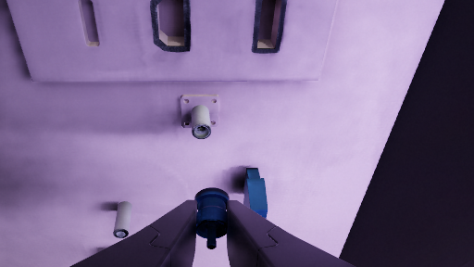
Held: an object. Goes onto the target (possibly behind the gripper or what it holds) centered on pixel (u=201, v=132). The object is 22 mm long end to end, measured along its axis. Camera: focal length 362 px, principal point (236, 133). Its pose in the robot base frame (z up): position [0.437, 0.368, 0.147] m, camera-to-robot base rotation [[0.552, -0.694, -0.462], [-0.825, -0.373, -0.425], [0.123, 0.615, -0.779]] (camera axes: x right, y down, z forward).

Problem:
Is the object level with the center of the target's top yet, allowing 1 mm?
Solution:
no
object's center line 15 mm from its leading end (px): (211, 230)
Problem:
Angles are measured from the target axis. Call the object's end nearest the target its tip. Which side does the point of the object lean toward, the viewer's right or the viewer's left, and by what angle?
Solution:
The viewer's right, 4.5°
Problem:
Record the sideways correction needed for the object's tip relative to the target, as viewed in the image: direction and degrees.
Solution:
Left, 4.5°
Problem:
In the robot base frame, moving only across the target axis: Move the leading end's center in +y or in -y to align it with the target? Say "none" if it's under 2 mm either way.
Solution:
+y
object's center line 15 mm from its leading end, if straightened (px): (214, 229)
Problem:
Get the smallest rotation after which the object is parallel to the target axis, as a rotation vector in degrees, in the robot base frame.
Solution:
[2, 5, 0]
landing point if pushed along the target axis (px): (208, 154)
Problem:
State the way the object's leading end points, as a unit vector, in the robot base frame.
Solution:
[0.09, -0.04, -1.00]
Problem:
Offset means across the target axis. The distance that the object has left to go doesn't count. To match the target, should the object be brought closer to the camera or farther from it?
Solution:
Closer
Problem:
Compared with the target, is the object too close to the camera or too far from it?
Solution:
Too far
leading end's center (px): (212, 198)
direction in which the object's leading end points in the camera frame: [-0.04, -0.66, 0.75]
